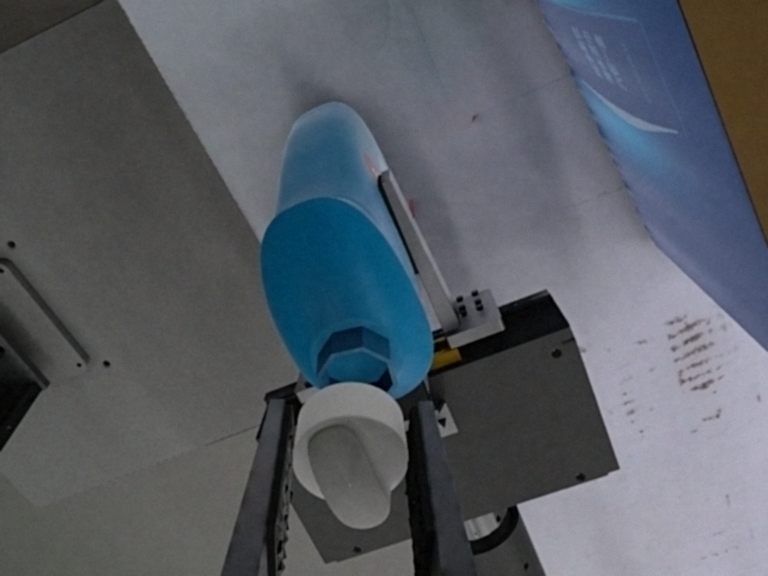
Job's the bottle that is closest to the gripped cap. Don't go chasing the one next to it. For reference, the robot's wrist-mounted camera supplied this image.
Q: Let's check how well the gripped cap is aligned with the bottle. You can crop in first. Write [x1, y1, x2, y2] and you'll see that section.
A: [260, 310, 460, 510]
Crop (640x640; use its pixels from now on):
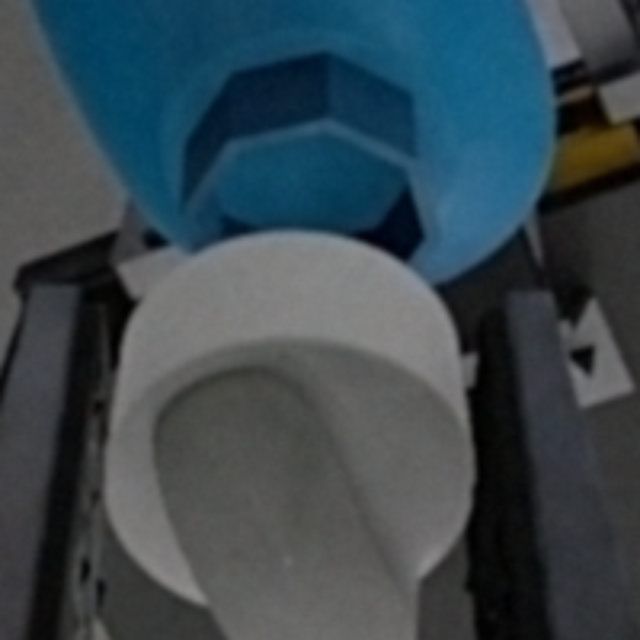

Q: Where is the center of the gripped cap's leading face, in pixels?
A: [290, 367]

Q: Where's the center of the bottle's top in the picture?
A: [311, 227]

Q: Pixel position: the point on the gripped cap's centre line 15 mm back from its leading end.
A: [289, 482]

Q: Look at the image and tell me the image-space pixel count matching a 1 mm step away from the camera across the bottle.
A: 7.9

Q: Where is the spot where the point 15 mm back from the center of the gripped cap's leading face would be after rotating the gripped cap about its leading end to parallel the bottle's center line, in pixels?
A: [291, 482]

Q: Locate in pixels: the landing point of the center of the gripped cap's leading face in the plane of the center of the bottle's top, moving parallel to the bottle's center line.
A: [290, 240]

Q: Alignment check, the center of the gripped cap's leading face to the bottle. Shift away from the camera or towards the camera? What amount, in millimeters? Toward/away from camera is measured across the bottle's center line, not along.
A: 1.7 mm towards

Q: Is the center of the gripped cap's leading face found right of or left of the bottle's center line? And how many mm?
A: 2.1 mm left

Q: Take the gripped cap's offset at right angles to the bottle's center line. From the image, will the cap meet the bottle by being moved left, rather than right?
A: No

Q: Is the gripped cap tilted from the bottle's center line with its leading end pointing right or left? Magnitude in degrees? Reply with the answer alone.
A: 0°

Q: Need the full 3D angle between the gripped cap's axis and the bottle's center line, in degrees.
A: 0
